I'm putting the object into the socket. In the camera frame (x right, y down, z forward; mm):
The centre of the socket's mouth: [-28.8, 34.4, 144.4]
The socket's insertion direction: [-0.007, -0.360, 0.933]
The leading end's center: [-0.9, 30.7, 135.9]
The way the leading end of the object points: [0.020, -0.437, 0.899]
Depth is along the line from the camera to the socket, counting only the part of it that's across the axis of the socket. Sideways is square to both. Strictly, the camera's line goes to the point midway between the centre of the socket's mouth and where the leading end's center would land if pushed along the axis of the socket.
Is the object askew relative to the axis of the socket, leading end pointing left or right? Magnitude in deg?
right, 1°
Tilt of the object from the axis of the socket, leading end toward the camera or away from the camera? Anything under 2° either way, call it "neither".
toward
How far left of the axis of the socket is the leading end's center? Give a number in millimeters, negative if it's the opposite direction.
-26
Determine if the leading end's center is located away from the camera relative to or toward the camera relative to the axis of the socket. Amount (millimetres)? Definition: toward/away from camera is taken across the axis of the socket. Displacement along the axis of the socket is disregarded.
toward, 11 mm
